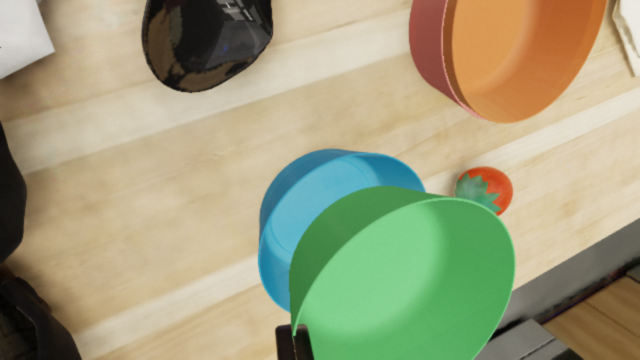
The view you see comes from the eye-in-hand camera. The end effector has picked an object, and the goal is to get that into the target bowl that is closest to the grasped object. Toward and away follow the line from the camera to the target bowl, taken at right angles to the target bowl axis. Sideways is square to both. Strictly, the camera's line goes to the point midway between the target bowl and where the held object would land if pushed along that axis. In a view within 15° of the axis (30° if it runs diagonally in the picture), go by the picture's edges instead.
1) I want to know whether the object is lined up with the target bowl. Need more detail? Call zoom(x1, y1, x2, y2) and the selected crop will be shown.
zoom(190, 20, 530, 360)
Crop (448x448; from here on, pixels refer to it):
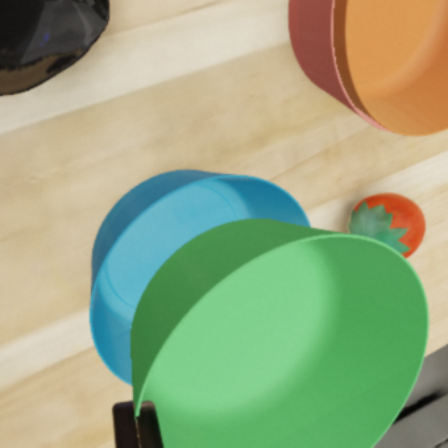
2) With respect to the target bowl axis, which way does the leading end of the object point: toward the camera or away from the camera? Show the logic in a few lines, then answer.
If it were straight, the object would be seen about 47° from end-on
It's seen about 44° from end-on
Its rear end leans 47 - 44 = 3° toward the camera, so its leading end points away from the camera
=> Away
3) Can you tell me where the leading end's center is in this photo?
[233, 318]
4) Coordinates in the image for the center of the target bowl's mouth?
[212, 293]
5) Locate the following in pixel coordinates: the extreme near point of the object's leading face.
[174, 250]
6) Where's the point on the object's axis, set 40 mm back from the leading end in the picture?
[285, 377]
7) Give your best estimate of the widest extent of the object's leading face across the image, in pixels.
217 px
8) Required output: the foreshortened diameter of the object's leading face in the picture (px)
162 px
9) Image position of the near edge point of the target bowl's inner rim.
[143, 213]
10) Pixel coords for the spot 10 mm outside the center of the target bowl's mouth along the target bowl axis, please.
[222, 304]
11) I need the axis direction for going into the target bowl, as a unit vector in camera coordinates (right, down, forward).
[-0.38, -0.37, 0.85]
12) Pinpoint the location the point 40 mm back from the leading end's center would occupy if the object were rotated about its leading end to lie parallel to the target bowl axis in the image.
[287, 380]
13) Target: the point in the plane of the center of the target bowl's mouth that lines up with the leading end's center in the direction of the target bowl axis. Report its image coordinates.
[213, 295]
